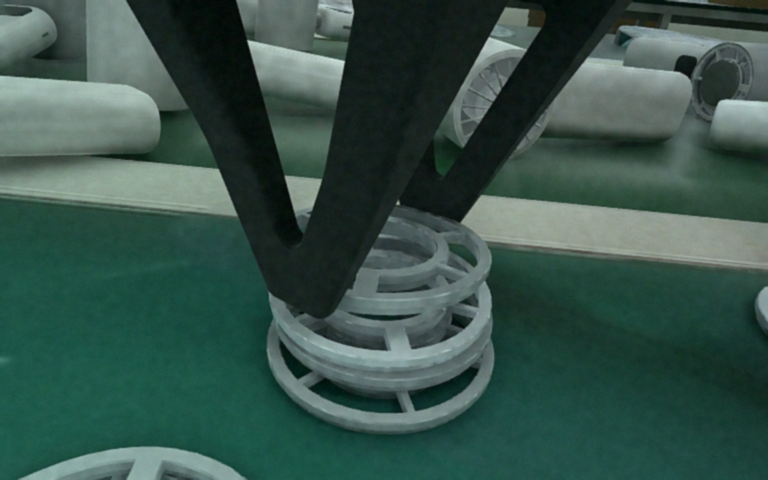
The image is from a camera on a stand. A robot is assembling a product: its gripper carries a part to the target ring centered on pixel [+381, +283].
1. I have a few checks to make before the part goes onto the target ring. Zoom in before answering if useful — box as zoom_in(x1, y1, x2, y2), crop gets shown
zoom_in(150, 20, 610, 480)
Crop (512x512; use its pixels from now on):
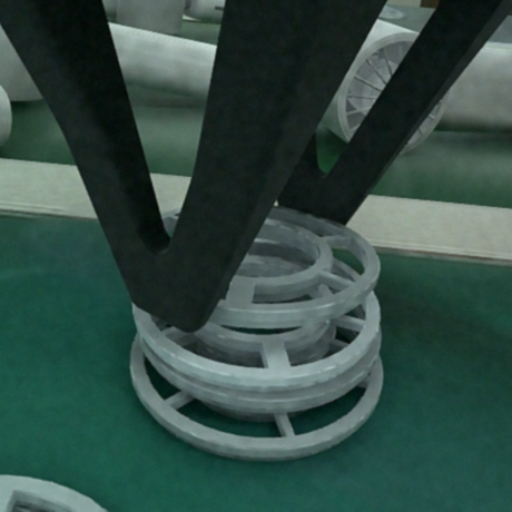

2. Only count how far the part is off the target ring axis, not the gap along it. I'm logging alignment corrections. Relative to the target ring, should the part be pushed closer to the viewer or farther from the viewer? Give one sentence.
It should be pushed closer to the viewer.

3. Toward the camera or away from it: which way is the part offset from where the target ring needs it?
Away

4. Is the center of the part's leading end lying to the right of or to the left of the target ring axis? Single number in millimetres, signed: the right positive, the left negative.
-2

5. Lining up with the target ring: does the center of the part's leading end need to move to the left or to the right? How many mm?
Right, 2 mm

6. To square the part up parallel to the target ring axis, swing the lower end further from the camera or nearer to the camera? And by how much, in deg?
Further, 4°

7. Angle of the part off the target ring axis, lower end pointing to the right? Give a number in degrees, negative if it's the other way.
1

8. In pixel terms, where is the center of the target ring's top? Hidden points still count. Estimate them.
(257, 293)

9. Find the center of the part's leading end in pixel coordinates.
(251, 265)

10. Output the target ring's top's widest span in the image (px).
250 px

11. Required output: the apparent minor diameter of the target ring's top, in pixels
140 px

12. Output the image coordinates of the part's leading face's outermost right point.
(371, 274)

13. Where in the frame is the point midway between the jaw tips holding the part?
(248, 269)

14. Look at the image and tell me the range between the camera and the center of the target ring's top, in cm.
12.6 cm

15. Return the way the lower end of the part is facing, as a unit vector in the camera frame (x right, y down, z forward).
[-0.07, 0.91, 0.41]

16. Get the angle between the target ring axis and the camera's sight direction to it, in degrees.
57°

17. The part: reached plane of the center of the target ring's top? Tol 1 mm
No

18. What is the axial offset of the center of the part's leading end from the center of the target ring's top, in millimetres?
6 mm

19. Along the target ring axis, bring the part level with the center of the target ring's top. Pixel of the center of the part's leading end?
(249, 288)
